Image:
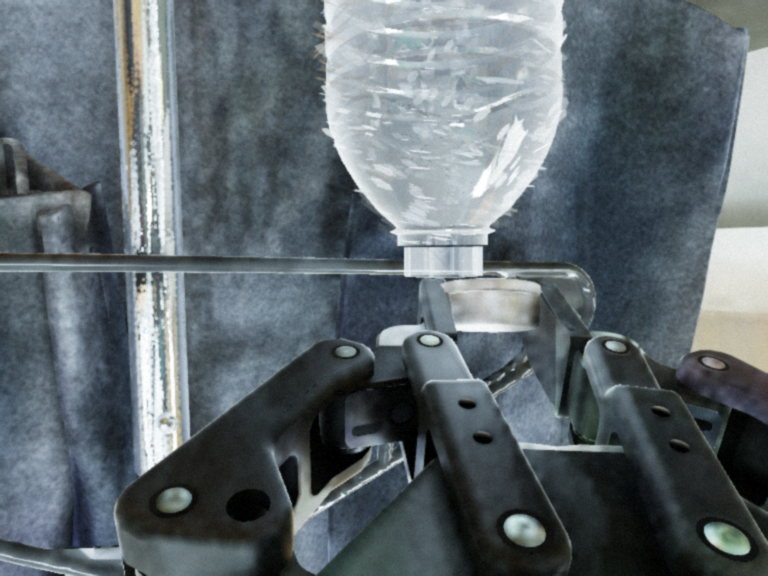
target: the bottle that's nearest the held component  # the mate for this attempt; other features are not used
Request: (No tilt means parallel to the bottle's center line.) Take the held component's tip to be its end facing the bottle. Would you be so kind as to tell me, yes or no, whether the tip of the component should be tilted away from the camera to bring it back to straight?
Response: No

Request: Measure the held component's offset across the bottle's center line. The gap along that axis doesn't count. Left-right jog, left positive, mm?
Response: 13.0 mm
